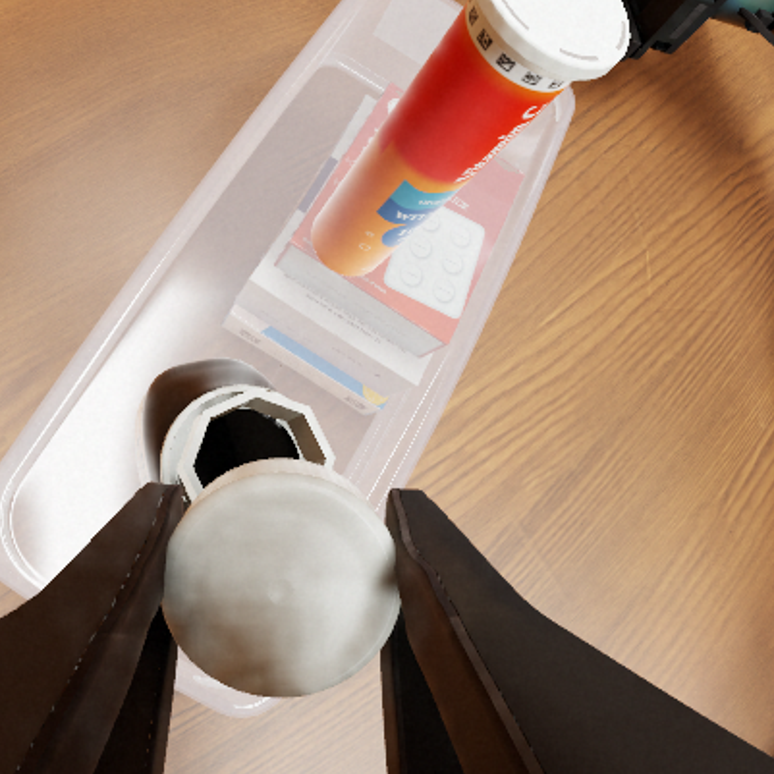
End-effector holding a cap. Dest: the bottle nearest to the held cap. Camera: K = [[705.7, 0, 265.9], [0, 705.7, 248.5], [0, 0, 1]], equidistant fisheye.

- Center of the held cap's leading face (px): (281, 562)
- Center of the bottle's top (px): (260, 463)
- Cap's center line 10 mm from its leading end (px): (280, 580)
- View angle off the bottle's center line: 11.7 deg
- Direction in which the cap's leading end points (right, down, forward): [0.02, 0.21, 0.98]
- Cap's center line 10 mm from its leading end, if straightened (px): (299, 569)
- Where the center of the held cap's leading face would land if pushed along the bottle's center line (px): (262, 555)

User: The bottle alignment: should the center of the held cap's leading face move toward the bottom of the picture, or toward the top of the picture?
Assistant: Up

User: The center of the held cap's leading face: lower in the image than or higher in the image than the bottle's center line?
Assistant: Lower

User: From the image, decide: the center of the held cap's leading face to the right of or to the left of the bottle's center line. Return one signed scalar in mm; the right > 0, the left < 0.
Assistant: 0

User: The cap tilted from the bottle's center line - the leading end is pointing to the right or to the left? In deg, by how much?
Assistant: 12.9 deg right

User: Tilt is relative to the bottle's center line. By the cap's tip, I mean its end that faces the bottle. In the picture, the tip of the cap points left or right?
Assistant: right

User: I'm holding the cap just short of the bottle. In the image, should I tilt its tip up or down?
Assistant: Down
